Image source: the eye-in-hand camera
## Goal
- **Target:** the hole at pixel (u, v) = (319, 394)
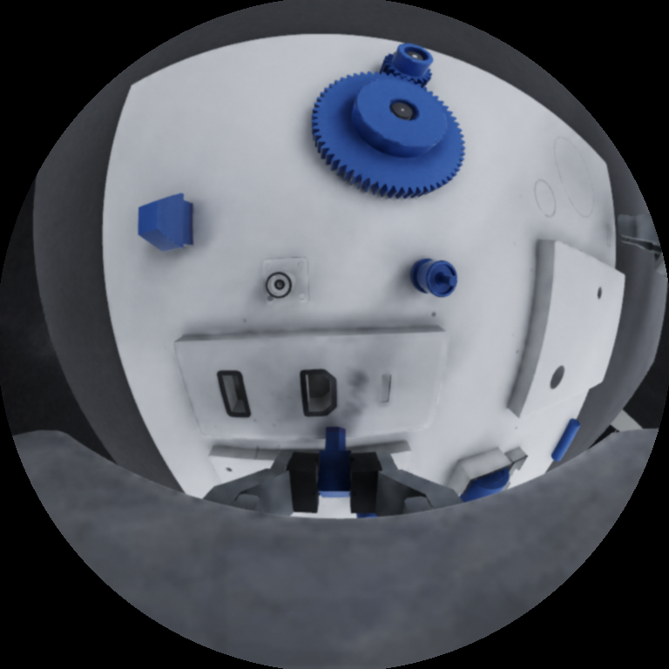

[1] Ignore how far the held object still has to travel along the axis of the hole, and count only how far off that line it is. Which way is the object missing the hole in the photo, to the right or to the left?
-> It's missing it to the right.
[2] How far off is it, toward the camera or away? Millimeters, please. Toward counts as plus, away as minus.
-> -19.2 mm
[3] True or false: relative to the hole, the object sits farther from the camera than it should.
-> True
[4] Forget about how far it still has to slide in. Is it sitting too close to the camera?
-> No
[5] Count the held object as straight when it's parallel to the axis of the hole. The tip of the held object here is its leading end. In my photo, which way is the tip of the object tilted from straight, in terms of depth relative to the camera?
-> Toward the camera
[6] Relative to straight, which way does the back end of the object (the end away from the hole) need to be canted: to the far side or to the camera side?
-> Camera side
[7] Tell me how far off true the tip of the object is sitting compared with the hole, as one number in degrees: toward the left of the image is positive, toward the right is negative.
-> -5°
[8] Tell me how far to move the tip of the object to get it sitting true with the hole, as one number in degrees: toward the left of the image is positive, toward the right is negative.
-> 5°
